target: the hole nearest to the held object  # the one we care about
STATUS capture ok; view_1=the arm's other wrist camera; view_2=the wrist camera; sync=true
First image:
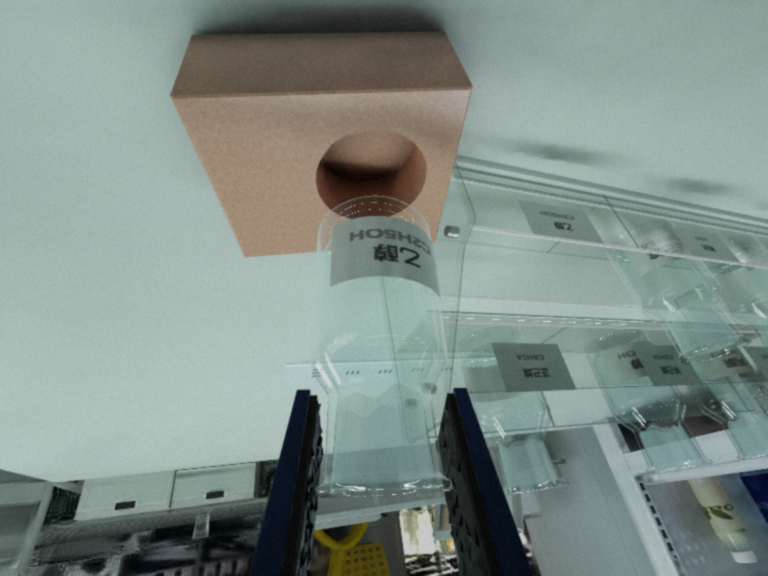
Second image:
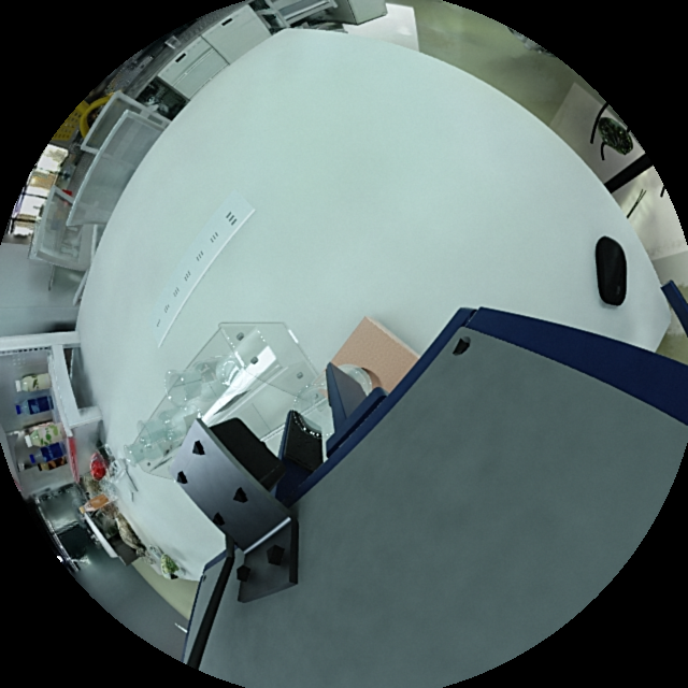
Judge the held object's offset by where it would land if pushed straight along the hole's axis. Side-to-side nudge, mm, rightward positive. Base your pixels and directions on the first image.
2.6 mm

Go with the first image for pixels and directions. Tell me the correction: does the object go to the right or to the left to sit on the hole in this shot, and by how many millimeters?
To the right, 2.6 millimeters

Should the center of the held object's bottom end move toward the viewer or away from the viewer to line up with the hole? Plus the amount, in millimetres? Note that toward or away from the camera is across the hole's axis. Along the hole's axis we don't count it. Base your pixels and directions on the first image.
9.5 mm toward

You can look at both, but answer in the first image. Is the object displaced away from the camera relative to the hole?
Yes

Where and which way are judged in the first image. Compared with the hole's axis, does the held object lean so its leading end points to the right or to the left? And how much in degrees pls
5.1 degrees right

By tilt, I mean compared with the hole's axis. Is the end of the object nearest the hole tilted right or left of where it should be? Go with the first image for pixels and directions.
right
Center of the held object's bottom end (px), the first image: (373, 235)
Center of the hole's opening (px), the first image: (371, 181)
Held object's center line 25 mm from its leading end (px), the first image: (375, 288)
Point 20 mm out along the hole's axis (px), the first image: (377, 216)
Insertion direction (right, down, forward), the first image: [-0.13, -0.83, 0.54]
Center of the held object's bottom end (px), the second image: (349, 387)
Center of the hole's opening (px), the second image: (360, 389)
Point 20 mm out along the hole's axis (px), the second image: (356, 394)
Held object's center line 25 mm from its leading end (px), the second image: (343, 391)
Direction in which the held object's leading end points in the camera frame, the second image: [0.23, 0.00, 0.97]
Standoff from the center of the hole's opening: 20.4 mm
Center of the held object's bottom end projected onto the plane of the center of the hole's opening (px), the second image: (354, 382)
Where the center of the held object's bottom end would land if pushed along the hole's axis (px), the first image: (368, 199)
